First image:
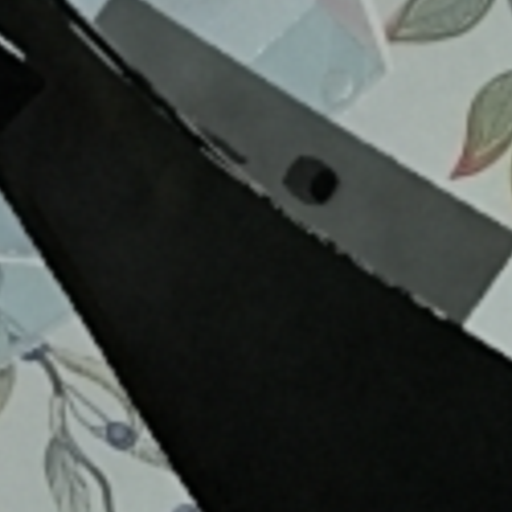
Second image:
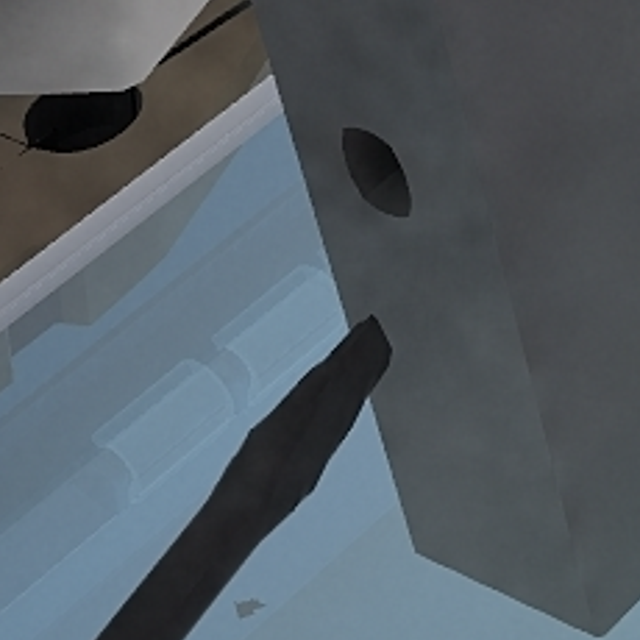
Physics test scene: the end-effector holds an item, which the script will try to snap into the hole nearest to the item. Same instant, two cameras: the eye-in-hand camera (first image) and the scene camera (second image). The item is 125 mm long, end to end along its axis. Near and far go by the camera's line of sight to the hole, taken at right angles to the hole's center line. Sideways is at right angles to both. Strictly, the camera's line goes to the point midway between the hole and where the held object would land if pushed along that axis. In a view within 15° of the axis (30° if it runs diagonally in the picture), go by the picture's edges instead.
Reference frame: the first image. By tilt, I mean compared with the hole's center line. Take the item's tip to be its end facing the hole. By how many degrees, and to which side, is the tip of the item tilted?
9° to the right
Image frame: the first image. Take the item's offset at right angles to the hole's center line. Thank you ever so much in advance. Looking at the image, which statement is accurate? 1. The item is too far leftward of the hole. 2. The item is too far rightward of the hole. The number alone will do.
1
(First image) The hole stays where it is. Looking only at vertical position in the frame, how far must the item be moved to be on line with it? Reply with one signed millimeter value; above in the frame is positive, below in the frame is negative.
-5 mm
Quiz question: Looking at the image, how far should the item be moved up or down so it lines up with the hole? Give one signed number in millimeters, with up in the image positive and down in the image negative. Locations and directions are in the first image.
-5 mm
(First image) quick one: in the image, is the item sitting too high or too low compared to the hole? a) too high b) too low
a
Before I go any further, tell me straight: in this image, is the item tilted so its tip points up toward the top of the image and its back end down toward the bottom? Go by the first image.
No
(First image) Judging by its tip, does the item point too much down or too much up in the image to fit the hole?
down
